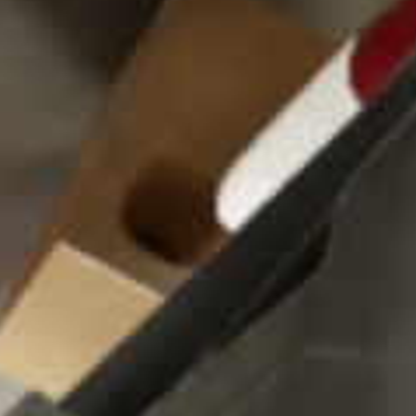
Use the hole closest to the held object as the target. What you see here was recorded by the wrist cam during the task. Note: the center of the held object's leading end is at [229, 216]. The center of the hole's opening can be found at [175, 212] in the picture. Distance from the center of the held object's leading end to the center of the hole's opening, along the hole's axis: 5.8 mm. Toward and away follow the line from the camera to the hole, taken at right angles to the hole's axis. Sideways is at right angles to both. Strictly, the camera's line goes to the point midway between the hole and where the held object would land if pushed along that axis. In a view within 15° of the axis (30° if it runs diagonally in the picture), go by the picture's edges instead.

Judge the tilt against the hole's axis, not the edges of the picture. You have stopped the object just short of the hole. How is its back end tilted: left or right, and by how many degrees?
Right, 8.6°

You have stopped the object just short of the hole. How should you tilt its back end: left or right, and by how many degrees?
Left, 8.6°

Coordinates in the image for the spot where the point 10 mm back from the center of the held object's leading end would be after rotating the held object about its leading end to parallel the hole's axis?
[259, 179]

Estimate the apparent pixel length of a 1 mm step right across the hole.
8.3

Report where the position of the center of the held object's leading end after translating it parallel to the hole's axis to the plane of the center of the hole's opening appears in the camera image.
[212, 237]

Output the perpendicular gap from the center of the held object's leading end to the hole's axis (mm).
5.4 mm
